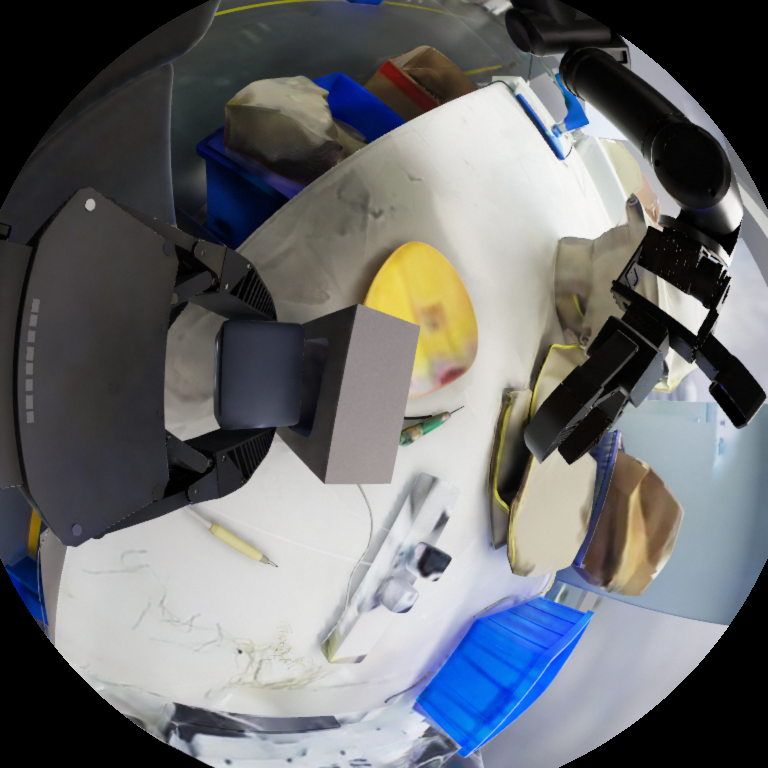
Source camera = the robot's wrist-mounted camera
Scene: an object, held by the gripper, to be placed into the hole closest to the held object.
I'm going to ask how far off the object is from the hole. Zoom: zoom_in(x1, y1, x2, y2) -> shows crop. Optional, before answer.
zoom_in(180, 270, 390, 480)
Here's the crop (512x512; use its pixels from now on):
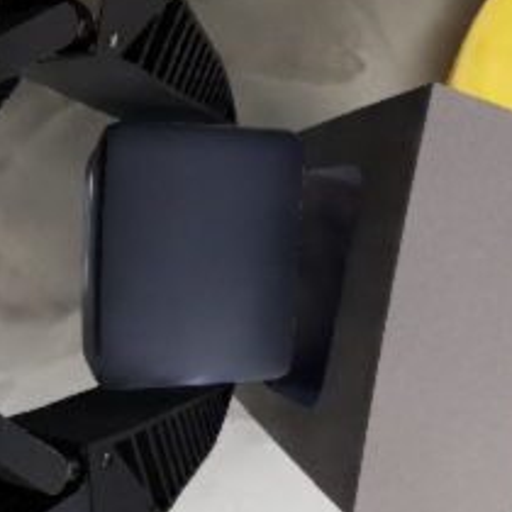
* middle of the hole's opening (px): x=304, y=282
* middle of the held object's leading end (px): x=267, y=254
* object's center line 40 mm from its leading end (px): x=117, y=251

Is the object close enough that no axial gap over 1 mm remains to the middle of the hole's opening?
no
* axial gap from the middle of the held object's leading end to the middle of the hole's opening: 11.8 mm
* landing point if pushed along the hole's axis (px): x=308, y=262
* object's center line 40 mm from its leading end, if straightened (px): x=120, y=225

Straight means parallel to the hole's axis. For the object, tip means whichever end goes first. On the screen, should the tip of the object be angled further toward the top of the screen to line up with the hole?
No

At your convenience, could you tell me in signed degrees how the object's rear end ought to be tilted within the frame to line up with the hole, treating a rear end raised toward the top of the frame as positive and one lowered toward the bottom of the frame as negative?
+9.1°

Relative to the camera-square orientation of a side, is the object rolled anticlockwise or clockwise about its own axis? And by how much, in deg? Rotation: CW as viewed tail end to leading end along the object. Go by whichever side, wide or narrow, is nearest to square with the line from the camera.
clockwise, 3.6°

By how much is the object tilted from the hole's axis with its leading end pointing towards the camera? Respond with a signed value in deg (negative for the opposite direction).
-3.6
